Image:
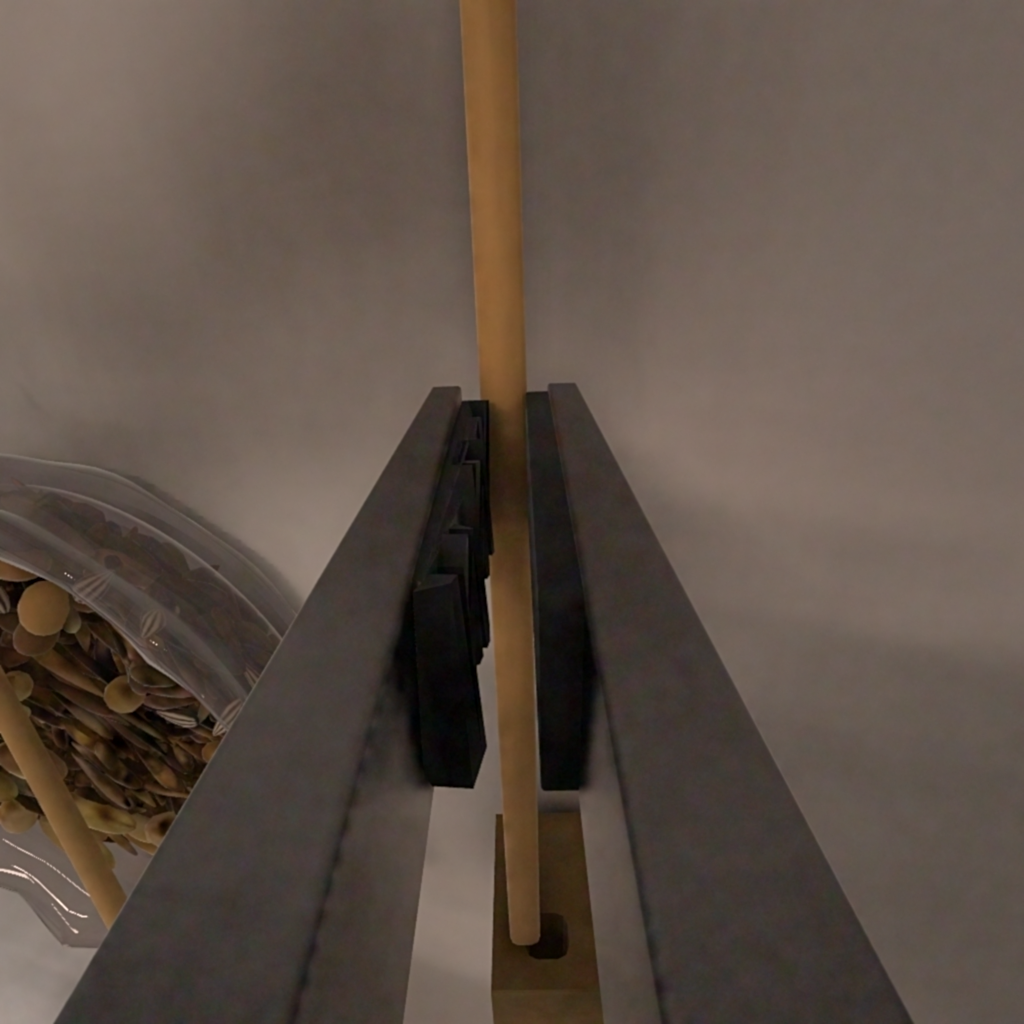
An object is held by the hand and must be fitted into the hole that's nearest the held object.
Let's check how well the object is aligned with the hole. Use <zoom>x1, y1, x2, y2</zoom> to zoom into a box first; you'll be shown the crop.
<zoom>420, 830, 580, 990</zoom>
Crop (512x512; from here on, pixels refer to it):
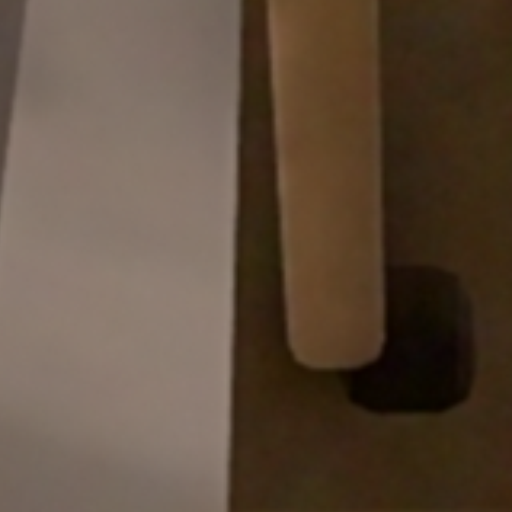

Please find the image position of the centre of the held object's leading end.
(336,323)

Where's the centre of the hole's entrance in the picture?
(405,337)

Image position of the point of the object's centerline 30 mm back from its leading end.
(326,72)

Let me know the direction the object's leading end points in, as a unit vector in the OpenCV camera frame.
[0.03, 0.88, 0.47]

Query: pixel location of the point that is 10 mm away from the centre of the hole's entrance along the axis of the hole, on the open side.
(404,258)

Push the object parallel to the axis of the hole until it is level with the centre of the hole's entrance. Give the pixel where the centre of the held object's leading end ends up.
(336,339)
